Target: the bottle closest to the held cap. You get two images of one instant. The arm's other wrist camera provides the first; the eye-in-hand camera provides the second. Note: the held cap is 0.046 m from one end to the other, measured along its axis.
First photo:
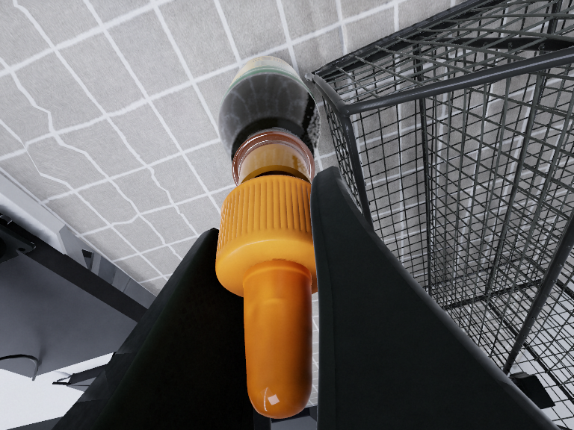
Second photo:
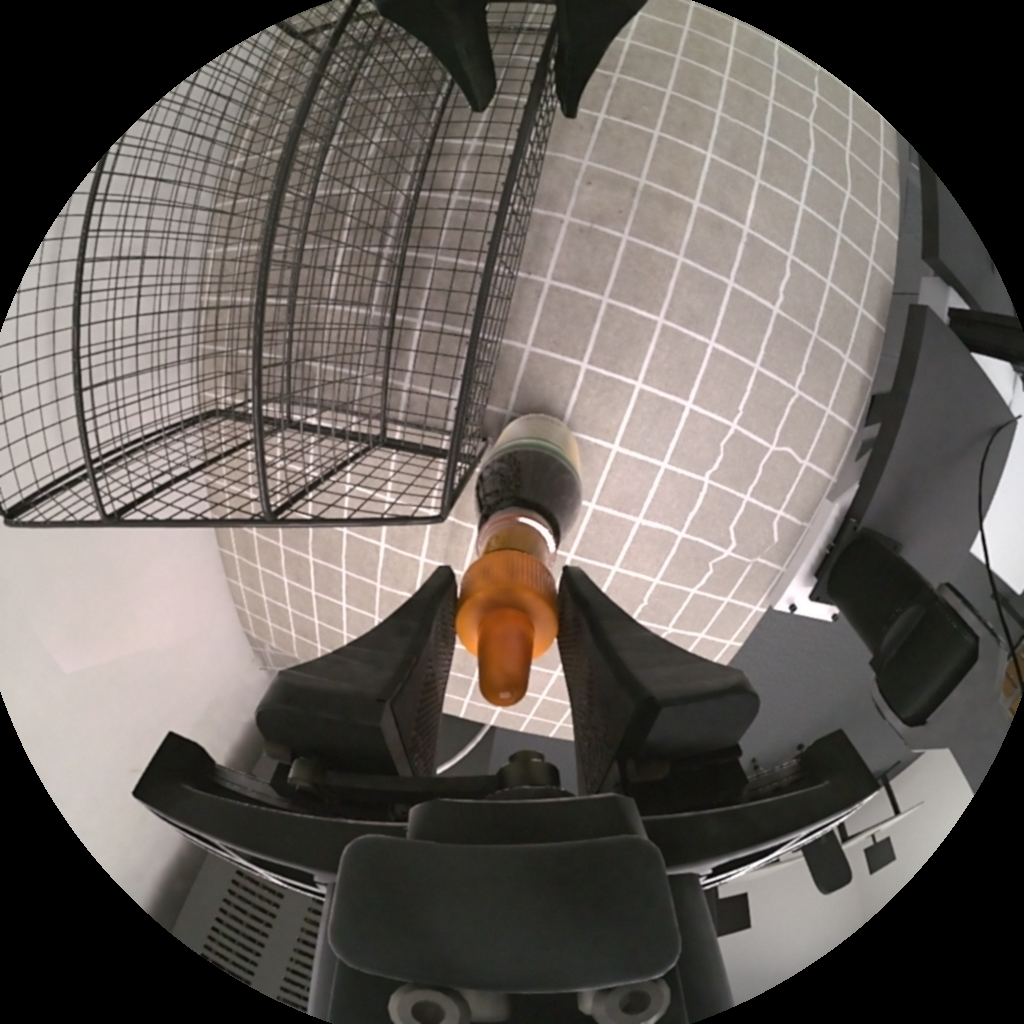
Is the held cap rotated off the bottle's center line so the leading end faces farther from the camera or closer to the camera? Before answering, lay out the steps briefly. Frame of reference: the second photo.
Leading end at (508, 593)
30 mm back along its center line: (504, 654)
If it were straight, that would be at (493, 661)
The difference has a component of 8.9 px closer to the camera
At about 2.42 px/mm, that's 8.9 / 2.42 = 3.7 mm
Its rear end leans asin(3.7 / 30) = 7° that way, so its leading end points farther from the camera
Answer: farther
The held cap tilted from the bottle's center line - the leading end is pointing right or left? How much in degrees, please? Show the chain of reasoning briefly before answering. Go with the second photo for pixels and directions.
Leading end at (508, 593)
30 mm back along its center line: (504, 654)
If it were straight, that would be at (493, 661)
The difference has a component of 9.0 px right
At about 3.82 px/mm, that's 9.0 / 3.82 = 2.4 mm
Its rear end leans asin(2.4 / 30) = 5° that way, so its leading end points left
Answer: left, 5 degrees
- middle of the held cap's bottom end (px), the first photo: (275, 217)
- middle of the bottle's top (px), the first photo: (276, 200)
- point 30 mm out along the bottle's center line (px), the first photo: (281, 275)
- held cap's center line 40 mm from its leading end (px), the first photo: (280, 375)
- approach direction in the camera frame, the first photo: [-0.08, -0.61, 0.79]
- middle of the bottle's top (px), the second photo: (509, 578)
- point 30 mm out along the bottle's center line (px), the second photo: (495, 640)
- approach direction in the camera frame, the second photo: [0.12, -0.44, 0.89]
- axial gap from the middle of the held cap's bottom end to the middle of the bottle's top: 8.2 mm
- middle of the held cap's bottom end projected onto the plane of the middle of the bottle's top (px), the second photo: (511, 578)
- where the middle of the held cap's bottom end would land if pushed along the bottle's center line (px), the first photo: (274, 201)
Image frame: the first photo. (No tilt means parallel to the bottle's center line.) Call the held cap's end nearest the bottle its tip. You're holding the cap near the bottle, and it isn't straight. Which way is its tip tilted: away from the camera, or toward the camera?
toward
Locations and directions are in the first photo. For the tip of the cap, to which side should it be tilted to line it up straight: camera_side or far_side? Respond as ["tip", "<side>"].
["tip", "far_side"]
